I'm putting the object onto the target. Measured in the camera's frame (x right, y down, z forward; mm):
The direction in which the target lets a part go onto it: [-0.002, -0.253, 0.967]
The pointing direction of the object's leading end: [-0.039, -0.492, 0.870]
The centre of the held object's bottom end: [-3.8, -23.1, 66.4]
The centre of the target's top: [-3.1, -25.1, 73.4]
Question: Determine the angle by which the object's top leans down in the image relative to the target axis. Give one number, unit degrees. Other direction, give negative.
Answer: 15

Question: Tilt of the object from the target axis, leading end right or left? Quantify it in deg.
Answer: 2° left

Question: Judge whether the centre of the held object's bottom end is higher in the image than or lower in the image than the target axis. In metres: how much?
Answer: 0.0001 m lower

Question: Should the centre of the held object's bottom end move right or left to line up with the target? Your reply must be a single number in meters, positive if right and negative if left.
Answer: 0.0007
